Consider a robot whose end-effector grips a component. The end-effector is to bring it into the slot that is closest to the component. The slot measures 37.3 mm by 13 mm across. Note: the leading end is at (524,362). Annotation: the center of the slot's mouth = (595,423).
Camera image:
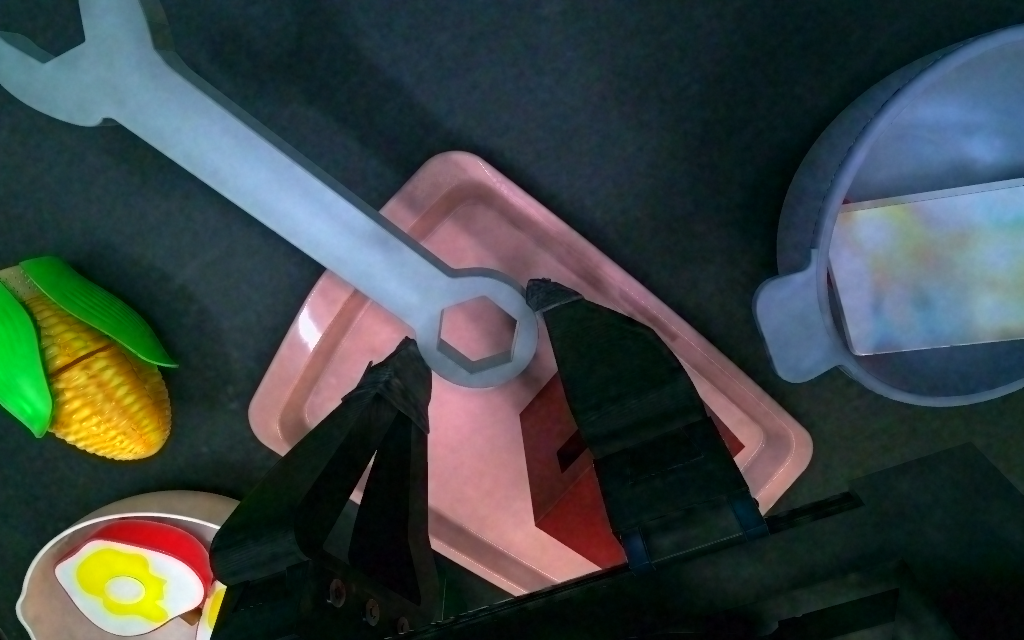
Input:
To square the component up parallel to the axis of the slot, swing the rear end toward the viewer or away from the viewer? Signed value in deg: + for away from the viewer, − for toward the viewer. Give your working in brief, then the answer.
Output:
If it were straight, the component would be seen about 72° from end-on
It's seen about 72° from end-on
Its rear end leans 72 - 72 = 0°
Answer: 0
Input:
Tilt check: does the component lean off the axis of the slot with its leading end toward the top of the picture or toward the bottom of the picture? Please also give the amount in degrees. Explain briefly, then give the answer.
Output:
Leading end at (524,362)
50 mm back along its center line: (394,268)
If it were straight, that would be at (395,267)
The difference has a component of 0.4 px toward the bottom of the picture
At about 3.37 px/mm, that's 0.4 / 3.37 = 0.1 mm
Its rear end leans asin(0.1 / 50) = 0° that way
Answer: 0°
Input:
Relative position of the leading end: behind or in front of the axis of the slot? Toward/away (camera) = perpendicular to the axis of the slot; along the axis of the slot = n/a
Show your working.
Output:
Leading end at (524,362), slot at (595,423)
Gap along the axis ≈ 30.7 mm
Pushed straight in, it lands at (594,414)
Its miss has a component of 6.2 px away from the viewer
Scale that way ≈ 1.44 px/mm
Offset = 6.2 / 1.44 = 4.3 mm
Answer: Behind
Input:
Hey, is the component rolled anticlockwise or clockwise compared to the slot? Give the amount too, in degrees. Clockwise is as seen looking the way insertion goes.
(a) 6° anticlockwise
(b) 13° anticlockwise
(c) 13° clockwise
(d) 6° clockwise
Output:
d
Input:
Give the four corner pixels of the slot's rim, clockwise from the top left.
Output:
(628,373), (640,391), (561,474), (556,452)
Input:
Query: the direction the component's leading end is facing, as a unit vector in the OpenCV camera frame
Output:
[0.77, 0.58, 0.25]
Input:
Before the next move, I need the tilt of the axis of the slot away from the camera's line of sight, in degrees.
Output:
62
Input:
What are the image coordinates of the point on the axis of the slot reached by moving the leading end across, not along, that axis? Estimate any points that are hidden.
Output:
(523,370)
